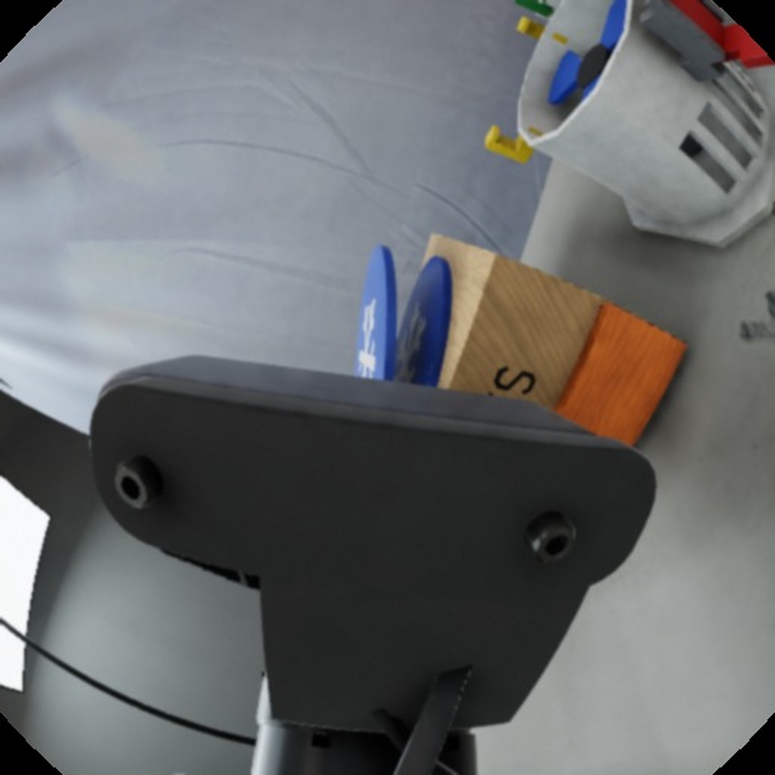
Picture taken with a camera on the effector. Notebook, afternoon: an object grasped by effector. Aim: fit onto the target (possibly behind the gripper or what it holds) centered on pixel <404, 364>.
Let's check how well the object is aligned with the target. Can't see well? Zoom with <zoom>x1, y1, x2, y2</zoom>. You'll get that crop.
<zoom>160, 190, 620, 650</zoom>
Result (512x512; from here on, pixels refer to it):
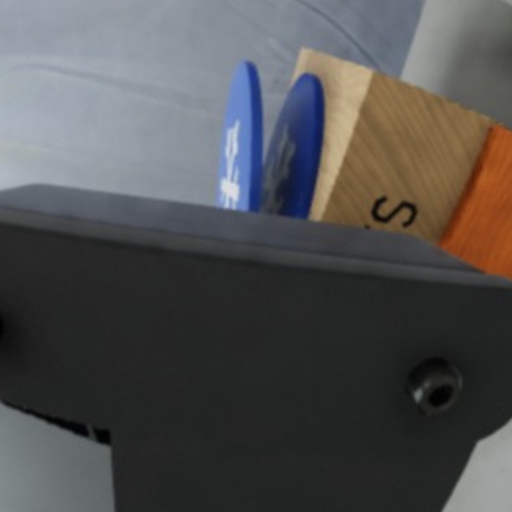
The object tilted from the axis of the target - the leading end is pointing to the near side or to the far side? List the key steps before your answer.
If it were straight, the object would be seen about 86° from end-on
It's seen about 82° from end-on
Its tail end leans 86 - 82 = 4° to the near side, so its leading end points to the far side
Answer: Far side
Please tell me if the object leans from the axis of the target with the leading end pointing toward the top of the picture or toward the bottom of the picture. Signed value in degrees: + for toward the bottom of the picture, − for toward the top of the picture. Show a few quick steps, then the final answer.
Leading end at (236, 188)
10 mm back along its center line: (219, 187)
If it were straight, that would be at (220, 184)
The difference has a component of 2.7 px toward the bottom of the picture
At about 1.7 px/mm, that's 2.7 / 1.7 = 1.6 mm
Its tail end leans asin(1.6 / 10) = 9° that way, so its leading end points toward the top of the picture
Answer: -9
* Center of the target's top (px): (271, 193)
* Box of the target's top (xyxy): [242, 72, 314, 317]
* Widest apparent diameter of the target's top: 252 px
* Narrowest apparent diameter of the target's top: 45 px
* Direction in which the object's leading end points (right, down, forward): [0.98, 0.05, 0.18]
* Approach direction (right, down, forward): [0.97, 0.22, 0.13]
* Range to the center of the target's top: 23.3 cm
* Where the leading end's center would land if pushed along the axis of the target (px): (271, 196)
